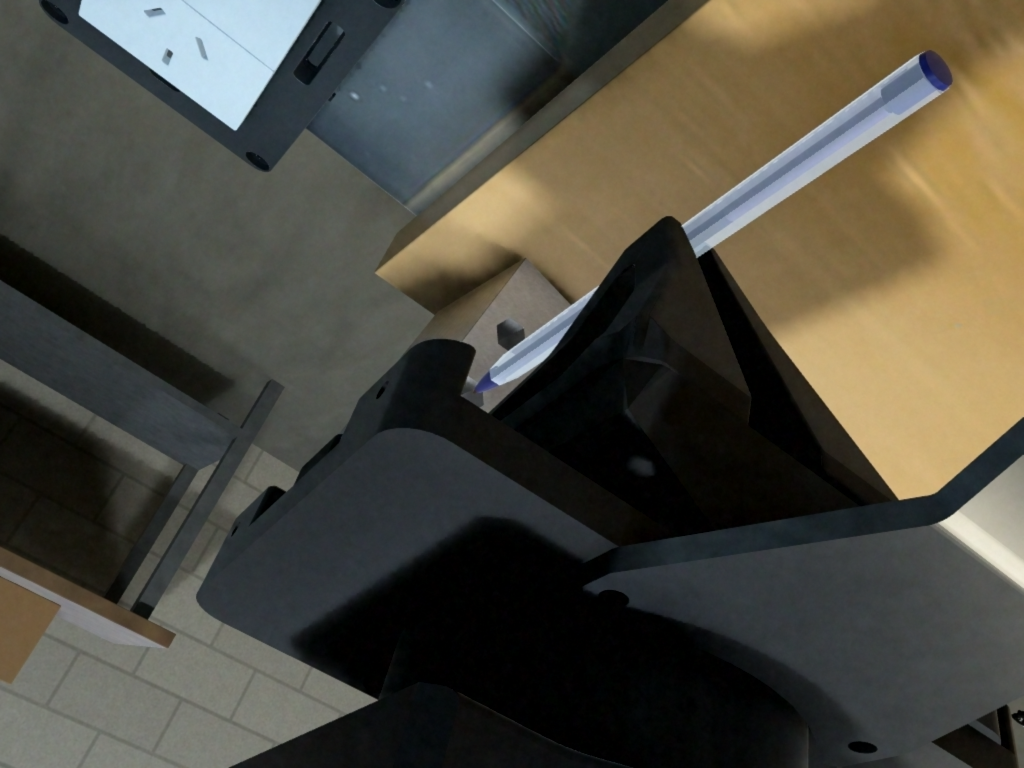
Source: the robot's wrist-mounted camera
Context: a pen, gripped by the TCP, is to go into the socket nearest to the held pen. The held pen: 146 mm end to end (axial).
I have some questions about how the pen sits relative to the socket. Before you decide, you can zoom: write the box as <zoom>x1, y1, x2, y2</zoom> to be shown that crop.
<zoom>410, 320, 540, 450</zoom>
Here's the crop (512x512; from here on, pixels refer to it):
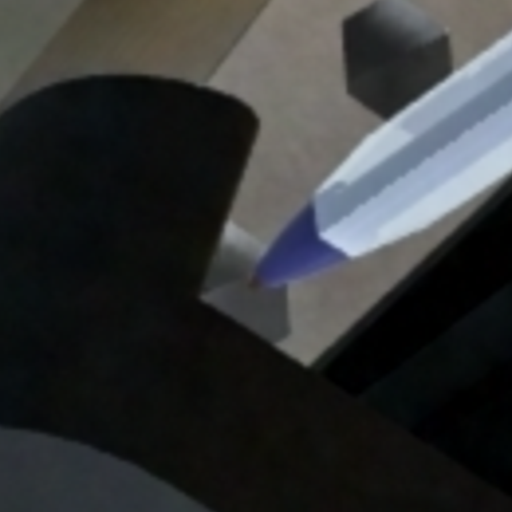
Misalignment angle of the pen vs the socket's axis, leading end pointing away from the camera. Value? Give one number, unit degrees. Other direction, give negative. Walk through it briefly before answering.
If it were straight, the pen would be seen about 34° from end-on
It's seen about 37° from end-on
Its rear end leans 37 - 34 = 3° further from the camera, so its leading end points nearer to the camera
Final answer: -3
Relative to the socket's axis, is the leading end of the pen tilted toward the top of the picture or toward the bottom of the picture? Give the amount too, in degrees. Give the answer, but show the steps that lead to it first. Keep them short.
Leading end at (252, 284)
30 mm back along its center line: (482, 123)
If it were straight, that would be at (487, 182)
The difference has a component of 56.6 px toward the top of the picture
At about 15.44 px/mm, that's 56.6 / 15.44 = 3.7 mm
Its rear end leans asin(3.7 / 30) = 7° that way, so its leading end points toward the bottom of the picture
Final answer: 7 degrees down
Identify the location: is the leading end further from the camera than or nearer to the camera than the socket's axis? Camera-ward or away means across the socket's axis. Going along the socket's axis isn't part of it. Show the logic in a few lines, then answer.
Leading end at (252, 284), socket at (229, 294)
Gap along the axis ≈ 6.7 mm
Pushed straight in, it lands at (205, 304)
Its miss has a component of 25.7 px nearer to the camera
Scale that way ≈ 11.48 px/mm
Offset = 25.7 / 11.48 = 2.2 mm
Final answer: nearer
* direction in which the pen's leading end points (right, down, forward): [-0.53, 0.35, 0.77]
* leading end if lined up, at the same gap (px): (276, 274)
